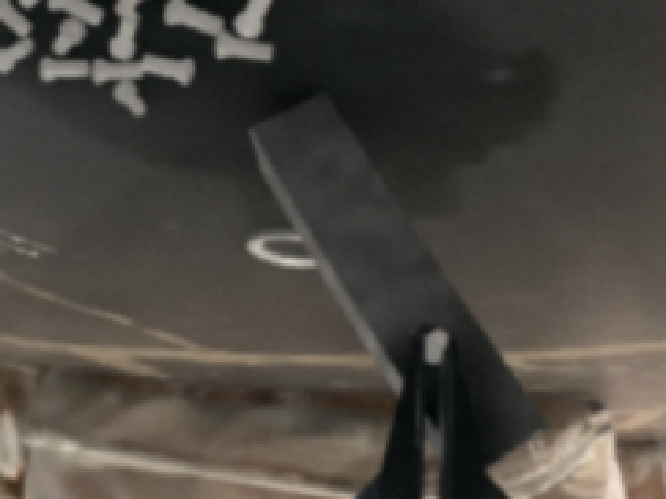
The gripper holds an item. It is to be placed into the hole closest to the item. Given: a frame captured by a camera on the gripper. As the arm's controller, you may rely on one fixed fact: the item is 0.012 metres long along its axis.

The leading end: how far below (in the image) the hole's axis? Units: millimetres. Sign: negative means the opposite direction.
2.7
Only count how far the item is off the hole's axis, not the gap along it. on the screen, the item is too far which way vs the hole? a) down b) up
a
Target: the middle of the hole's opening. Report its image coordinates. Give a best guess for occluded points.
(427, 340)
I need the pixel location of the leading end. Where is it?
(432, 350)
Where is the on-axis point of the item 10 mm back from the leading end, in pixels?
(437, 341)
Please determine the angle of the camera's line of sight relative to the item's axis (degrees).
11
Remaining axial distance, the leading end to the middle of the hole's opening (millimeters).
Hard to tell when looking along the axis: probably 0 to 10 mm. A look from the side would help.
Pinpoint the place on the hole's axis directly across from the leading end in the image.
(429, 337)
